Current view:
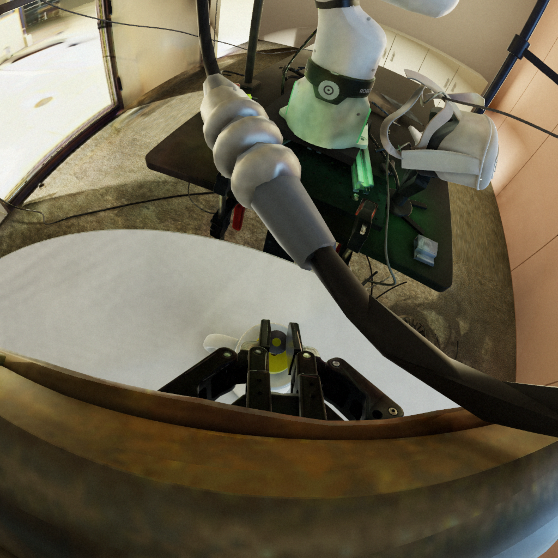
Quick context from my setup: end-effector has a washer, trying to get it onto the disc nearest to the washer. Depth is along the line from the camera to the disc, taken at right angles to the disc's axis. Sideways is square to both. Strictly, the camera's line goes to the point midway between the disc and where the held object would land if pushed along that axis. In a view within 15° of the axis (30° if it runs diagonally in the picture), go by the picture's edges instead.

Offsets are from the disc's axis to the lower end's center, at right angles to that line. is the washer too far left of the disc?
yes

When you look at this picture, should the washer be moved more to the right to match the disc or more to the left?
right

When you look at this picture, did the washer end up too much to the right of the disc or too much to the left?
left
